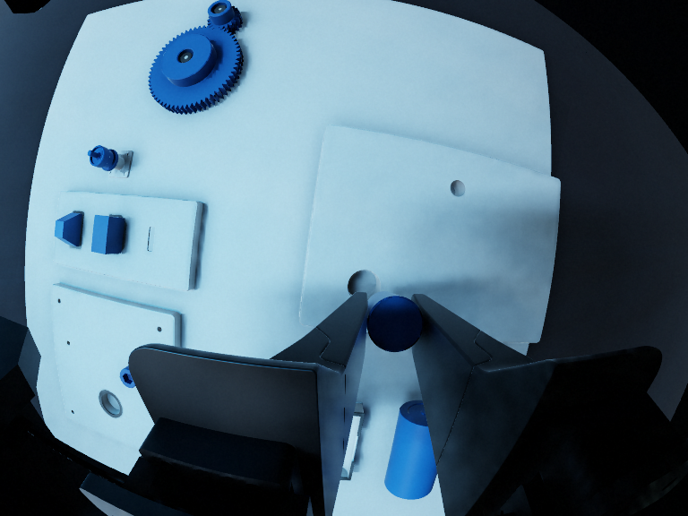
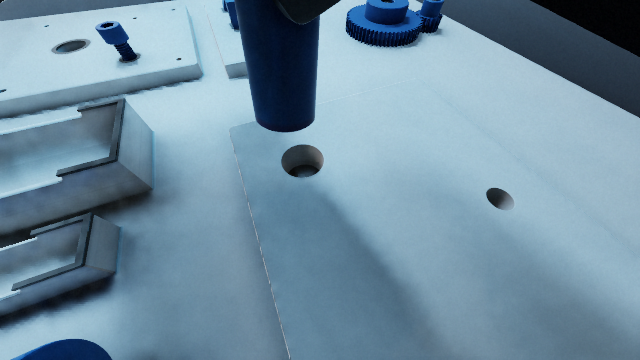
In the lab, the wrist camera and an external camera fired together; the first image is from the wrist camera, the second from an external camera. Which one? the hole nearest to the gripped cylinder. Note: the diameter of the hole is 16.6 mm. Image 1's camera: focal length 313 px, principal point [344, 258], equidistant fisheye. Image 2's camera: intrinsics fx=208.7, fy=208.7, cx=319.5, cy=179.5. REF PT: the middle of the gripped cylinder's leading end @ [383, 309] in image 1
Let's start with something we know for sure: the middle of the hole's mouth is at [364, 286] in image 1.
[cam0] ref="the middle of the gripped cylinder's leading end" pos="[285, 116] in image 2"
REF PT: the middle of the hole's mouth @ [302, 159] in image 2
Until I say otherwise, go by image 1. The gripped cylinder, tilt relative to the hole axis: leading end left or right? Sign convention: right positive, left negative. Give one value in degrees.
+7
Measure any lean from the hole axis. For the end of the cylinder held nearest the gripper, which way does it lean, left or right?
left
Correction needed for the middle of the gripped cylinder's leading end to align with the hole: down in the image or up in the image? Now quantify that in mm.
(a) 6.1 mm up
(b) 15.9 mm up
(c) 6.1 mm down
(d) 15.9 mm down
a
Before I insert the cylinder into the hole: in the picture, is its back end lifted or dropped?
Lifted
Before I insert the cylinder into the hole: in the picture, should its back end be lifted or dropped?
Dropped
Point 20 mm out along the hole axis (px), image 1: [369, 292]
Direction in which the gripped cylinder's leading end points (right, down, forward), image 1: [0.06, 0.08, 1.00]
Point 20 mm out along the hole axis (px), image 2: [298, 120]
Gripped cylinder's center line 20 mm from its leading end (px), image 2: [280, 26]
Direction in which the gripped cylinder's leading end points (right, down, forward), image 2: [-0.06, 0.69, 0.72]
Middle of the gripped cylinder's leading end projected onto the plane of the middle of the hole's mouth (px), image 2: [294, 175]
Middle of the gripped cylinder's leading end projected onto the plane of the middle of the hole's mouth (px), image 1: [374, 298]
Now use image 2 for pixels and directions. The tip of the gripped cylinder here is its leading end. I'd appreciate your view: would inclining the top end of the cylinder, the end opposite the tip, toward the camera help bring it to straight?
Yes
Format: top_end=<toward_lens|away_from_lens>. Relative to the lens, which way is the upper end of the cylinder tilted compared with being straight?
top_end=away_from_lens
